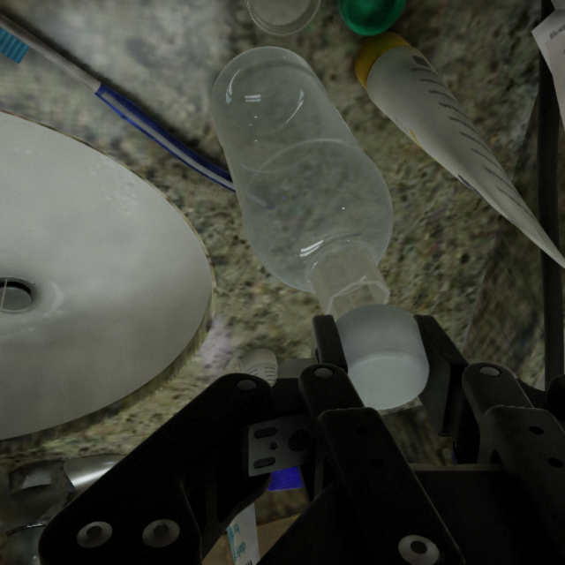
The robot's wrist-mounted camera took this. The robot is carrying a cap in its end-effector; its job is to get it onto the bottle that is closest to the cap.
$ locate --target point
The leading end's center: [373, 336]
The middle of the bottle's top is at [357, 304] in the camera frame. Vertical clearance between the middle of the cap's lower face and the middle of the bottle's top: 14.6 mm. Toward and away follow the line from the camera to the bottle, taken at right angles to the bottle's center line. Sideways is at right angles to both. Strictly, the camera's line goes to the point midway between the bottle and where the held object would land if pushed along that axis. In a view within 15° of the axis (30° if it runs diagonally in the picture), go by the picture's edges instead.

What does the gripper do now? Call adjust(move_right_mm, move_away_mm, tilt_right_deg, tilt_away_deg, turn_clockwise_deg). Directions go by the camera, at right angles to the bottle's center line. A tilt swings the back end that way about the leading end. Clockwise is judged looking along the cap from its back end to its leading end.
adjust(-0.3, 0.3, 9, 10, 0)
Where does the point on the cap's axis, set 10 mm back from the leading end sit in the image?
[378, 360]
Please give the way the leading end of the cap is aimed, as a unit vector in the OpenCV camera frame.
[-0.02, -0.64, 0.77]
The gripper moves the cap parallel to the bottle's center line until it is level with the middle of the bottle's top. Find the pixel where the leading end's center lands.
[358, 303]
